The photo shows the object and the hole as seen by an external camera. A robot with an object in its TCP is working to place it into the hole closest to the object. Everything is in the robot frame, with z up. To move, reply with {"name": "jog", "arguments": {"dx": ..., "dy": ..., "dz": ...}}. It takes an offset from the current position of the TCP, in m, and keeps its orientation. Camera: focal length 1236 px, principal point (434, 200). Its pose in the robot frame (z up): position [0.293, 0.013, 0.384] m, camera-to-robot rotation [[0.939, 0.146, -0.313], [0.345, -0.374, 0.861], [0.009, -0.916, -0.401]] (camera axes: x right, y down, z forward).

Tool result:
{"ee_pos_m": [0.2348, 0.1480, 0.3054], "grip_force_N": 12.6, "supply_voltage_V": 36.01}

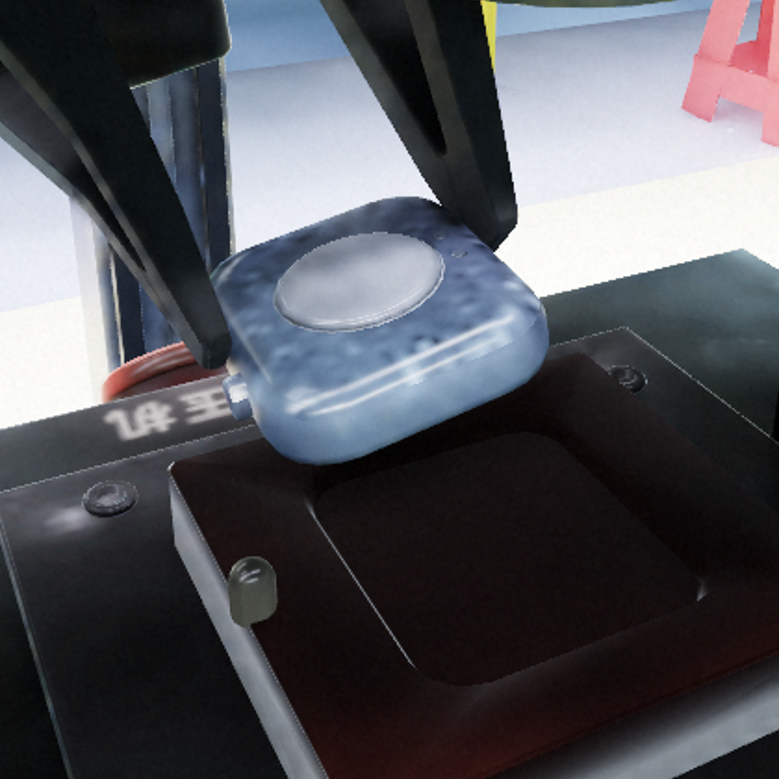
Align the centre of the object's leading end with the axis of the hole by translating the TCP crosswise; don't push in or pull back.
{"name": "jog", "arguments": {"dx": 0.0166, "dy": 0.0078, "dz": 0.0000}}
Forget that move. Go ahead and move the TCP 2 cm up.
{"name": "jog", "arguments": {"dx": 0.0000, "dy": 0.0000, "dz": 0.0200}}
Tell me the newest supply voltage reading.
36.01 V
